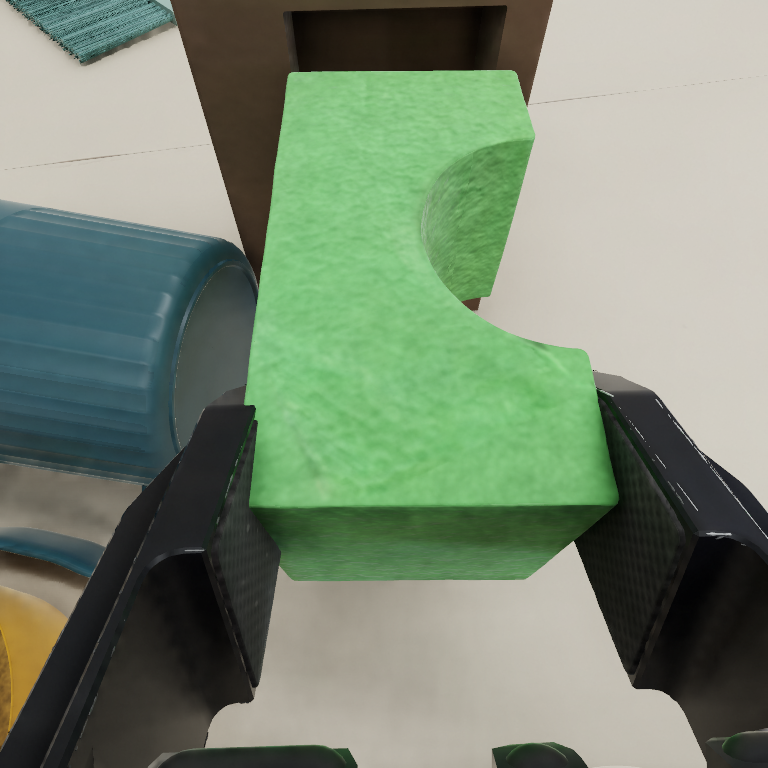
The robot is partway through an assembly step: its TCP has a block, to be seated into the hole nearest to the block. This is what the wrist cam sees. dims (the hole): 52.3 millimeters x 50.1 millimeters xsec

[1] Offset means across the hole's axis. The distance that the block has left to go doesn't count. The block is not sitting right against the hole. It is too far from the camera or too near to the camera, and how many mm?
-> Too far from the camera, by 3 mm.
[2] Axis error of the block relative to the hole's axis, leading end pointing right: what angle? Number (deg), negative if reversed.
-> 3
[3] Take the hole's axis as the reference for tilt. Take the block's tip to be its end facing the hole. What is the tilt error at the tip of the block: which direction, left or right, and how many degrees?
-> Right, 3°
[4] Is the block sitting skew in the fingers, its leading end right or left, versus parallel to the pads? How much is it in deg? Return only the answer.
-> Right, 1 degree
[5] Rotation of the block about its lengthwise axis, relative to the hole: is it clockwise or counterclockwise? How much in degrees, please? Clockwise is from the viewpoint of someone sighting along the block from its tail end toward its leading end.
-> 0 degrees
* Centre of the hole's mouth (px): [393, 111]
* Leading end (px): [399, 165]
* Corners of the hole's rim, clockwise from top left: [282, 11], [507, 5], [475, 184], [307, 191]
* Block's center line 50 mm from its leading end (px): [406, 318]
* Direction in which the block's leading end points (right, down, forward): [-0.01, -0.86, 0.52]
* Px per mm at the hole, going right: 3.7
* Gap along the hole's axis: 18 mm
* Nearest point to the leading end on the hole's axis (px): [399, 153]
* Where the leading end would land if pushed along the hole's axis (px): [393, 123]
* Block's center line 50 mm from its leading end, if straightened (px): [419, 317]
